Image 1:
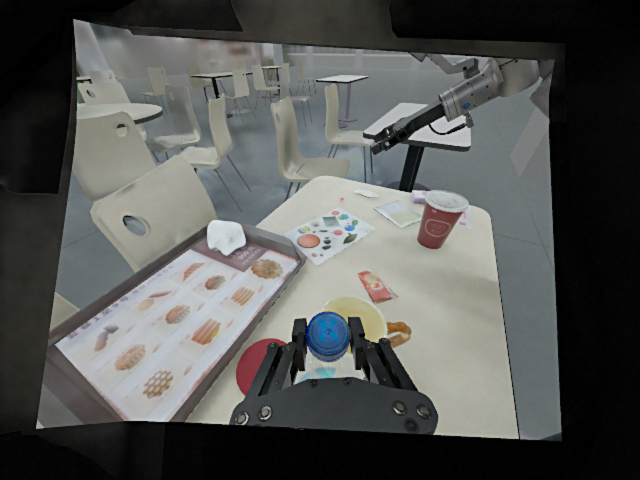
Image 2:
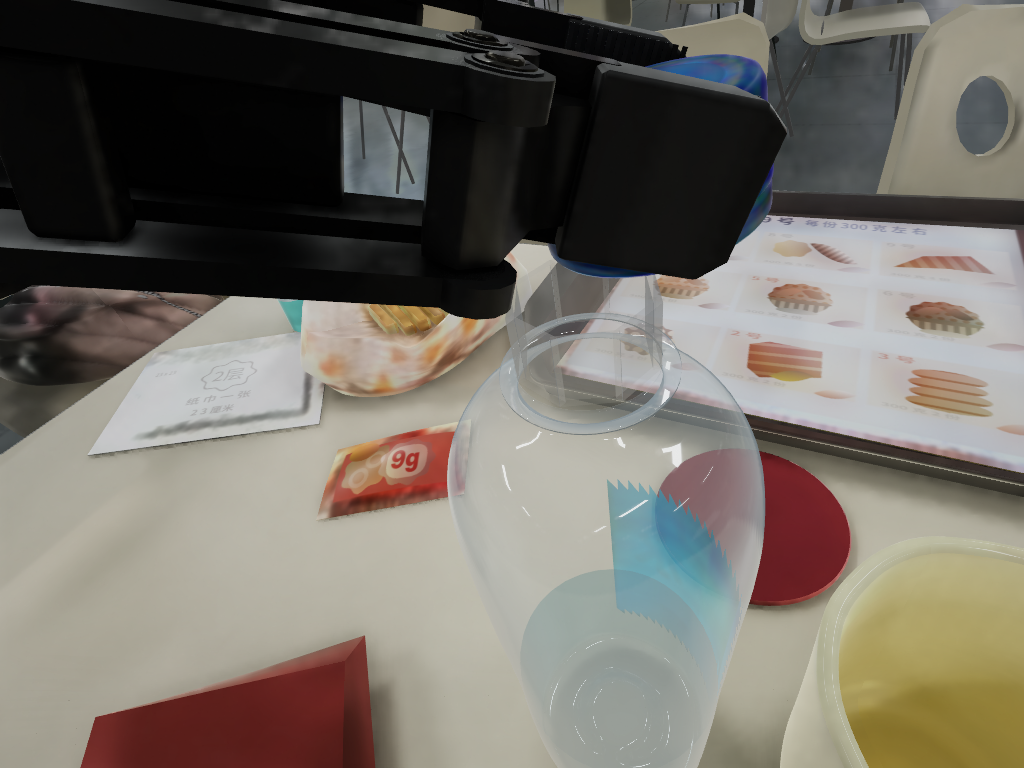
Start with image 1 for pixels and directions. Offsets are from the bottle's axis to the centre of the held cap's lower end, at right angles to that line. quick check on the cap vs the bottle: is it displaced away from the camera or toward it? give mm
away from the camera, 11 mm

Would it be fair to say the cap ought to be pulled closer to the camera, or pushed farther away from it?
pulled

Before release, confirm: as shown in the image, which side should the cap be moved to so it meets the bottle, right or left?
Right

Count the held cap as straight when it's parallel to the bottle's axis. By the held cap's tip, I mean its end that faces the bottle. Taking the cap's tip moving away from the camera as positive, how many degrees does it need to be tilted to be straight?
-9°
